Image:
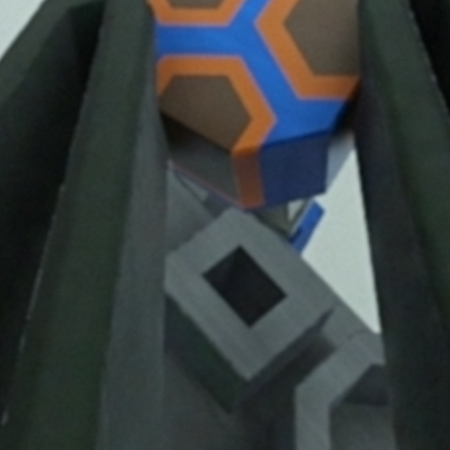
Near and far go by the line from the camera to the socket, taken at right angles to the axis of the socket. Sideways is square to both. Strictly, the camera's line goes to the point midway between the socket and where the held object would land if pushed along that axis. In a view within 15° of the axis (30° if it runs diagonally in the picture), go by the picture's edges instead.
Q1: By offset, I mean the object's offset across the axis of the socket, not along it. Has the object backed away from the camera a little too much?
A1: No
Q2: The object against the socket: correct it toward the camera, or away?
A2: away
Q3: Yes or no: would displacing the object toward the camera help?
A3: No
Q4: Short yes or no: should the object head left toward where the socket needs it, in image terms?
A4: No
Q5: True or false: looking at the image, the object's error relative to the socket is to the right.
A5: False
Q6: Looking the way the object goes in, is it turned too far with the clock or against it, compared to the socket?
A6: Against it
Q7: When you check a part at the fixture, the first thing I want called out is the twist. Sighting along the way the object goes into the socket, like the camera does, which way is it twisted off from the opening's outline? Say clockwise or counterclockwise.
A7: counterclockwise
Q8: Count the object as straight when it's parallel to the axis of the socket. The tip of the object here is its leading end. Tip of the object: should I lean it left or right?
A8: Left.
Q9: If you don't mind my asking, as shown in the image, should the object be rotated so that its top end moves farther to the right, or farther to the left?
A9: Its top end should move 7° farther to the right.
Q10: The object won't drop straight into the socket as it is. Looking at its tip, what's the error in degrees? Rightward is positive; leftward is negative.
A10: +7°
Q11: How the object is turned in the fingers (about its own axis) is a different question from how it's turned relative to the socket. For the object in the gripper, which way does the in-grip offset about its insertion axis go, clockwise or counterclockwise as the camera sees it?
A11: clockwise
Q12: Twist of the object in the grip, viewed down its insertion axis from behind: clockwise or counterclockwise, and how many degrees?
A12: Clockwise 35°
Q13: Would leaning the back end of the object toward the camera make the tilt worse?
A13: Yes
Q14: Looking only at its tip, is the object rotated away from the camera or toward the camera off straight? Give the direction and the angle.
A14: Away from the camera, 19°
